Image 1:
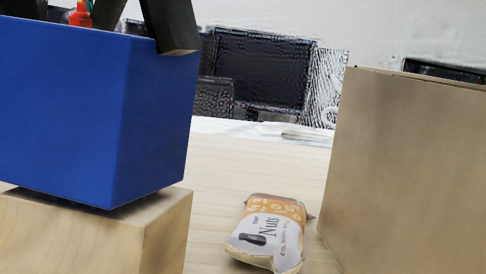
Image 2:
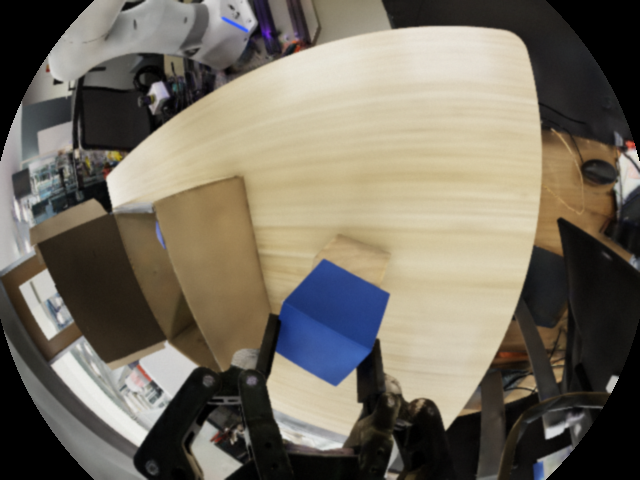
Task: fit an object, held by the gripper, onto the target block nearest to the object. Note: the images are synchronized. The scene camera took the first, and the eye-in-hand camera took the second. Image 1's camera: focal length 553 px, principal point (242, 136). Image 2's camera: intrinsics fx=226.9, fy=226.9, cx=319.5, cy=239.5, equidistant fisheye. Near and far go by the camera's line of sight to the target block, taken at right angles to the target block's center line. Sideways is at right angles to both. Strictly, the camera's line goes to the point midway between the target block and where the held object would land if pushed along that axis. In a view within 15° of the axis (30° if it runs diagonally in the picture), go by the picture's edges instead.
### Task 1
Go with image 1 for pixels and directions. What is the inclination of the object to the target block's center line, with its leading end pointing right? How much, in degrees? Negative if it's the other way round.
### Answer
0

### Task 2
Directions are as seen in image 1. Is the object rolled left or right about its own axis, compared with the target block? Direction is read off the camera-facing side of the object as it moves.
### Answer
left
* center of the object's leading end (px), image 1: (86, 178)
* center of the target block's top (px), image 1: (105, 191)
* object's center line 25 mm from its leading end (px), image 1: (94, 107)
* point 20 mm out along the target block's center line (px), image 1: (111, 136)
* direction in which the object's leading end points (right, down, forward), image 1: [-0.15, 0.98, 0.15]
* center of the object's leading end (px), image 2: (343, 300)
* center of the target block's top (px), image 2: (337, 297)
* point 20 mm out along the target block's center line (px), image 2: (327, 314)
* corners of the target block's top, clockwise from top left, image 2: (313, 257), (381, 285), (359, 332), (303, 306)
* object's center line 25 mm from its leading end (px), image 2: (330, 322)
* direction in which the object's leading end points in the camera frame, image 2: [0.42, -0.38, 0.83]
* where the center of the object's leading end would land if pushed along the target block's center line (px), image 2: (345, 297)
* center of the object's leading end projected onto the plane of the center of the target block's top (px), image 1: (85, 190)
